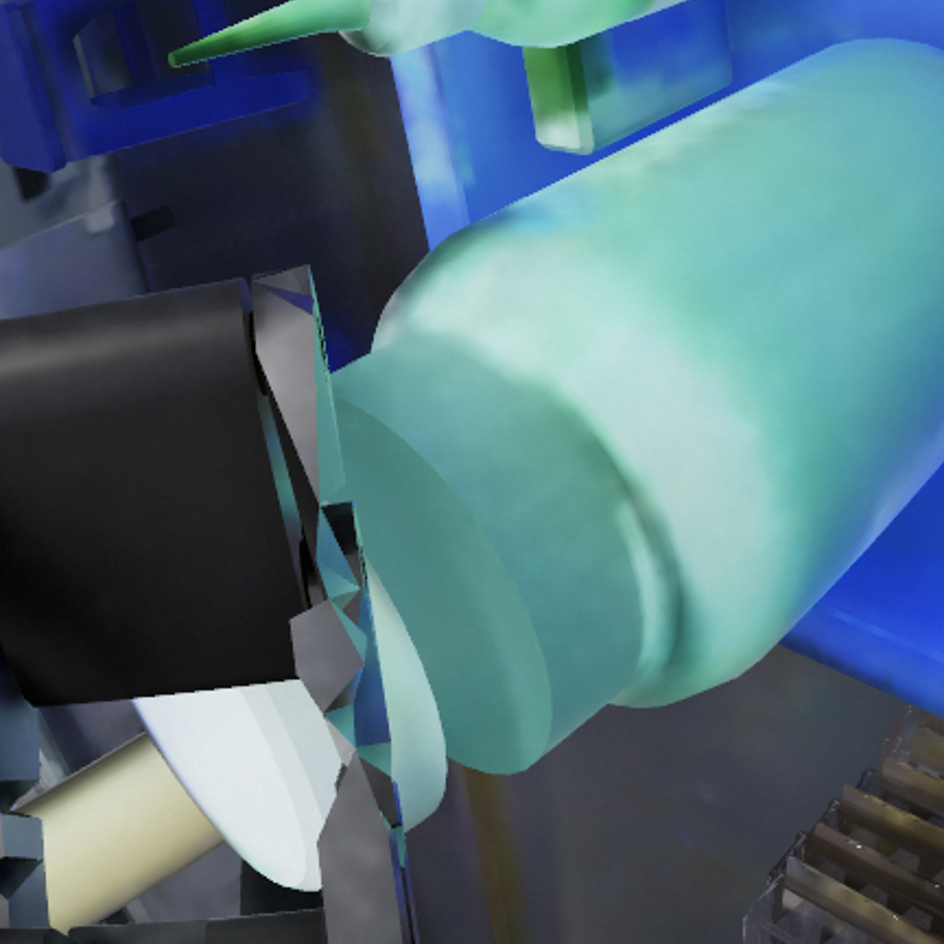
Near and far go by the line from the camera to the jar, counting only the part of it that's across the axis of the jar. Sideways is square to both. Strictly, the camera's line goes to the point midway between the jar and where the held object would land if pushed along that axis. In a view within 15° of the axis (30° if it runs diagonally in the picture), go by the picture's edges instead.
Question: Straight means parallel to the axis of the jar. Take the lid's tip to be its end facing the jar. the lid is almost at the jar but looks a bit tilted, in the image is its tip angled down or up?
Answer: its tip is angled down.
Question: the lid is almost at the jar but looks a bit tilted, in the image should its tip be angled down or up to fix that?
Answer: its tip should be angled up.
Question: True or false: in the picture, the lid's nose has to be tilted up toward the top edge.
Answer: True
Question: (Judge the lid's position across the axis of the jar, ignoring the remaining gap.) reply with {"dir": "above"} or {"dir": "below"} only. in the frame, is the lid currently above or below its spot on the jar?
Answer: {"dir": "above"}
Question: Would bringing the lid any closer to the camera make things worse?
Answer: No
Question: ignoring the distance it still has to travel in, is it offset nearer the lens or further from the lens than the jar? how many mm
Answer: further from the lens, 10 mm
